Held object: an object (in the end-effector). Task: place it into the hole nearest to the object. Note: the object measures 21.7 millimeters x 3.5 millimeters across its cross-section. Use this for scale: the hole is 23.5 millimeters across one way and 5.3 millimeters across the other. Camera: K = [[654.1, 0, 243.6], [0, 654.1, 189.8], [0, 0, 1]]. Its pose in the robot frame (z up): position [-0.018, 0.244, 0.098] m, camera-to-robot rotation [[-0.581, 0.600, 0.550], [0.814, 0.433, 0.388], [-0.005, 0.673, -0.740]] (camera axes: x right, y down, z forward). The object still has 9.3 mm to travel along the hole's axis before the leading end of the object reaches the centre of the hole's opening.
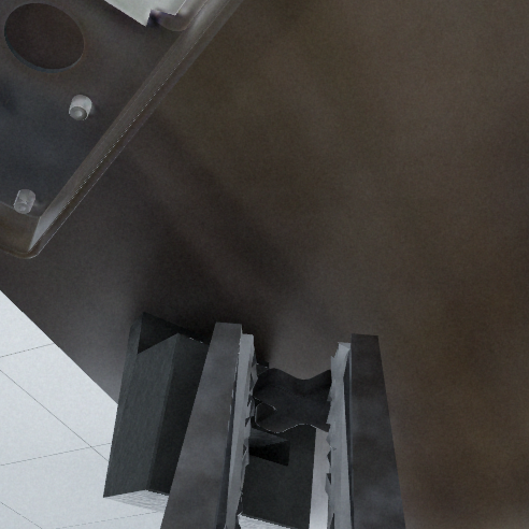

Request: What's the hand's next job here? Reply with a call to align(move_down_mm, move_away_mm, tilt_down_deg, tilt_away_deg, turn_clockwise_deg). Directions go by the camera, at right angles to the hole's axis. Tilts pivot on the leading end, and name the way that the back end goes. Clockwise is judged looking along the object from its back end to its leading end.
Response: align(2.4, 0.8, 7, -10, -3)

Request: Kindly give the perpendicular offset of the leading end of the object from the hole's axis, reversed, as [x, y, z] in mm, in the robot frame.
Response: [0.4, 1.8, 1.7]

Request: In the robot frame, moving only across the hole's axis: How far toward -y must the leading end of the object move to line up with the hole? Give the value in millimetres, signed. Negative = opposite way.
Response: -1.8

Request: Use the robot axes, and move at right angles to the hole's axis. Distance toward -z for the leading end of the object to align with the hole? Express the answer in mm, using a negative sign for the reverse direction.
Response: -1.7

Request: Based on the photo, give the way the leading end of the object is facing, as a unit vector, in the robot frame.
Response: [0.99, -0.10, -0.06]
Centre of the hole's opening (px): (244, 439)
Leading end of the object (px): (264, 420)
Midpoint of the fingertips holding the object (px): (293, 362)
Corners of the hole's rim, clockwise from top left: (198, 409), (290, 440), (288, 466), (193, 437)
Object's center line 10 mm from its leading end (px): (300, 403)
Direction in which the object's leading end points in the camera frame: [-0.66, 0.51, 0.55]
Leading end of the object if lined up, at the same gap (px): (271, 432)
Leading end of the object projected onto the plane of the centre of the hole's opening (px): (238, 427)
